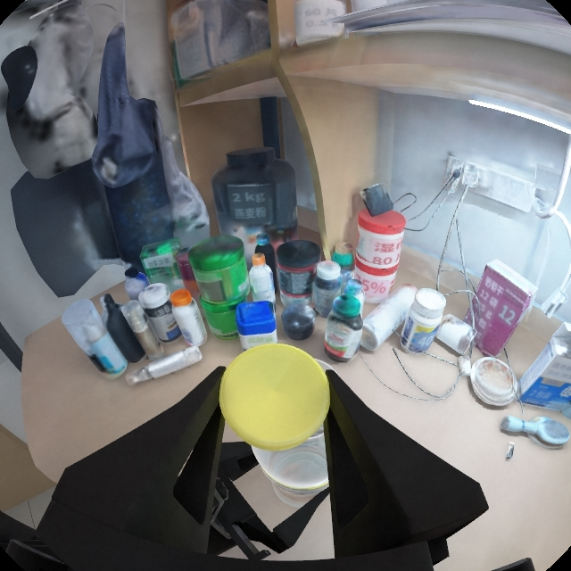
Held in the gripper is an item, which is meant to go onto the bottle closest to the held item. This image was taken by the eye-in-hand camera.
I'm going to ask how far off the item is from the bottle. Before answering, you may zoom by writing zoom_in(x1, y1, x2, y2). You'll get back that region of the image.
zoom_in(170, 320, 400, 550)
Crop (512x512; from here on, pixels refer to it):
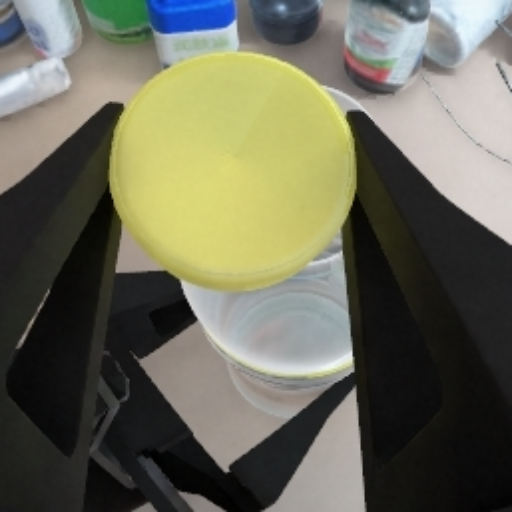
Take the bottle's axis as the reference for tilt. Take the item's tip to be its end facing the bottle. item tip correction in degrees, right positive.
5
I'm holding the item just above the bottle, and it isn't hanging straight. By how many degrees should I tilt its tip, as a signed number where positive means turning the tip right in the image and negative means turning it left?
5°
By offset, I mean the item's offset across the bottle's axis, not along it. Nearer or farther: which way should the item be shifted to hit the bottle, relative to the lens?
Farther
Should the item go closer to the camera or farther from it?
Farther
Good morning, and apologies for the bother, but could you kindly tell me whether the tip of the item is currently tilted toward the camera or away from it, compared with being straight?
Away
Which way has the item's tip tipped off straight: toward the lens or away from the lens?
Away from the lens, by 14°.
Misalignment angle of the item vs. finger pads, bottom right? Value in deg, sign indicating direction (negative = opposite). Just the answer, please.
0
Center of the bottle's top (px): (298, 147)
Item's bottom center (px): (232, 184)
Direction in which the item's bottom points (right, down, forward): [-0.04, 0.64, 0.77]
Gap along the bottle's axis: 11.1 mm
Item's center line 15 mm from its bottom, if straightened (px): (224, 144)
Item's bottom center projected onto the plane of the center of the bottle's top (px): (237, 209)
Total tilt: 15 degrees
